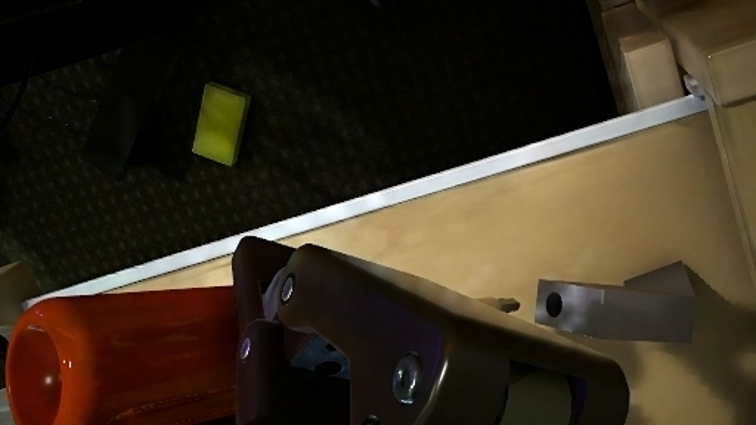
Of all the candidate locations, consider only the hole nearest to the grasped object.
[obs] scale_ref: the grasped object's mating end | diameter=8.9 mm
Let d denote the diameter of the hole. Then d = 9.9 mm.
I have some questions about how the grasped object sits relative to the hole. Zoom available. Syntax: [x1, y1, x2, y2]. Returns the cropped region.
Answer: [440, 220, 590, 370]
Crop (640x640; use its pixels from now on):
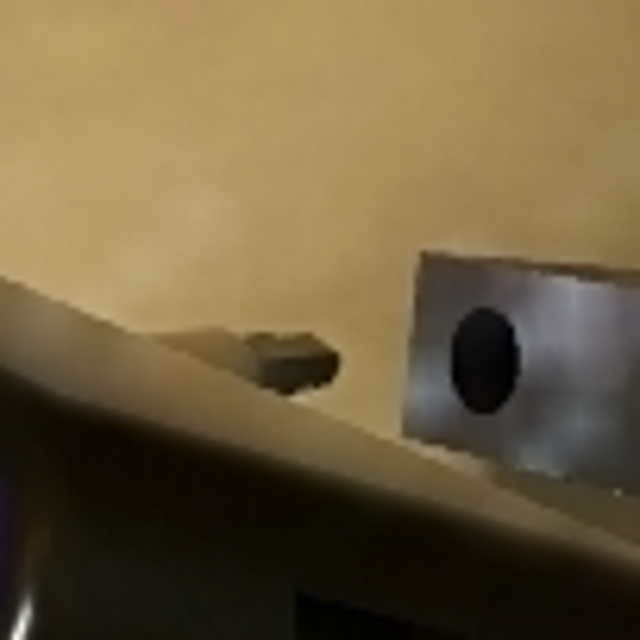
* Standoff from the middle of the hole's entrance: 11.4 mm
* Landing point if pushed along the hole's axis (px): (431, 366)
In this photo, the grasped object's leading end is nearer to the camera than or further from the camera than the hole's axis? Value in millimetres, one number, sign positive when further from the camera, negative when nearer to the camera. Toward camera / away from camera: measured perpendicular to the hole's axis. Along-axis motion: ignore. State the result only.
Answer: 7.5
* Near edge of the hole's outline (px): (519, 363)
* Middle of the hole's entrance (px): (484, 360)
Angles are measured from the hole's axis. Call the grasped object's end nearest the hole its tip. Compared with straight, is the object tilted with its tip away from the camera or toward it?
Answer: It's tilted with its tip away from the camera.
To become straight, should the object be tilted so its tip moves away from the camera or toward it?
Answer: It should be tilted so its tip moves toward the camera.
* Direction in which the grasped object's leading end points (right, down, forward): [0.62, 0.03, 0.78]
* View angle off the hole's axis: 51 degrees
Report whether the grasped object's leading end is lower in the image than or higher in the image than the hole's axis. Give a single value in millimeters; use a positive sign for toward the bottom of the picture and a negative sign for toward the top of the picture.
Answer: 0.8
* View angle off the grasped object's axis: 28 degrees
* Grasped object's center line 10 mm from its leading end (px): (281, 367)
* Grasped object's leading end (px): (333, 359)
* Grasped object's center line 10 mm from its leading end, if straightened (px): (243, 353)
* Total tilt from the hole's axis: 27 degrees
